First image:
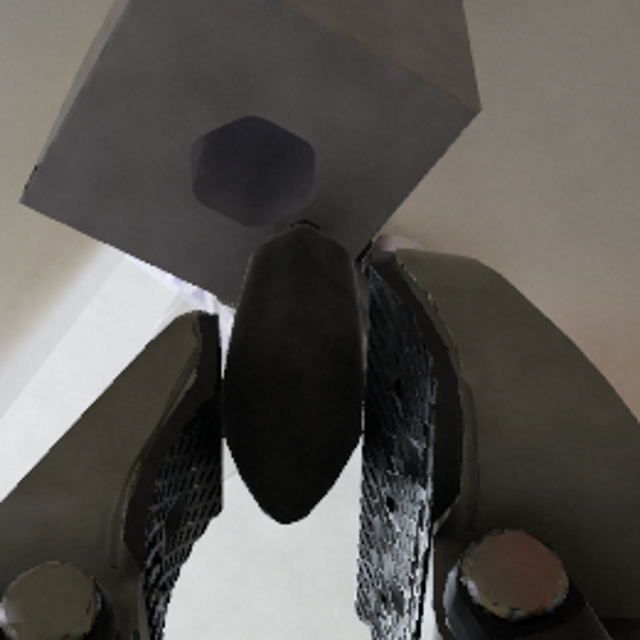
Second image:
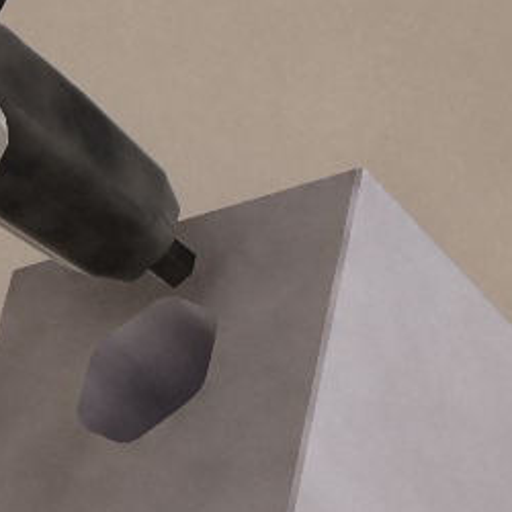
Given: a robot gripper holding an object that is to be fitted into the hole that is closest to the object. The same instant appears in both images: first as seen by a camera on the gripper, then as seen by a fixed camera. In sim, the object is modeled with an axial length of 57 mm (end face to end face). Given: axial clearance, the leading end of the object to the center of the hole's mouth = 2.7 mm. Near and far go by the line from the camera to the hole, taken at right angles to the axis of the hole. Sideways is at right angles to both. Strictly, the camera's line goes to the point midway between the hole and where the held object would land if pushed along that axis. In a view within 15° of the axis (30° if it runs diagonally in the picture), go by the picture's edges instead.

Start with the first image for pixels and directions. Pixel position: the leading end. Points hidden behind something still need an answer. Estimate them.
[304, 233]
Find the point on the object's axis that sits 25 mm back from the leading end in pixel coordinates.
[297, 333]
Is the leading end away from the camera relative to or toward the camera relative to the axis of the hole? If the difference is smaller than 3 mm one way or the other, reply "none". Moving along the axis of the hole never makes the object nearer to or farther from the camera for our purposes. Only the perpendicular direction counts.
Away
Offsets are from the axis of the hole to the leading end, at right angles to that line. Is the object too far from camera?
Yes
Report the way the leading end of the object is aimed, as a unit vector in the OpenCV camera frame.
[0.05, -0.51, 0.86]
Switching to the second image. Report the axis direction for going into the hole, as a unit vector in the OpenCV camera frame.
[0.57, 0.55, 0.61]
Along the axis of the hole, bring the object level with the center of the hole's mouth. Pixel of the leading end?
[192, 281]
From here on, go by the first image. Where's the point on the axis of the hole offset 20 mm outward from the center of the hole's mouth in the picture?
[240, 255]
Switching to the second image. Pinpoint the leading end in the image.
[178, 268]
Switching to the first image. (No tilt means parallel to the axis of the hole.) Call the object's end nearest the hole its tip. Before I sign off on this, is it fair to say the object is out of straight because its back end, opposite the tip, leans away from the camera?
No
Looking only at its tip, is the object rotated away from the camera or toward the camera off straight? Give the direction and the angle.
Away from the camera, 5°
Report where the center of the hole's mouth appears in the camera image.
[253, 173]
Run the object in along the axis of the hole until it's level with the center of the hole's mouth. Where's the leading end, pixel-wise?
[305, 223]
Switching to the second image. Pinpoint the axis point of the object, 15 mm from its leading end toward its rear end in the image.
[94, 202]
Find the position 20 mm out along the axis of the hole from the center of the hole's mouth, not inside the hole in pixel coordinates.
[43, 274]
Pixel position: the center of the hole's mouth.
[146, 368]
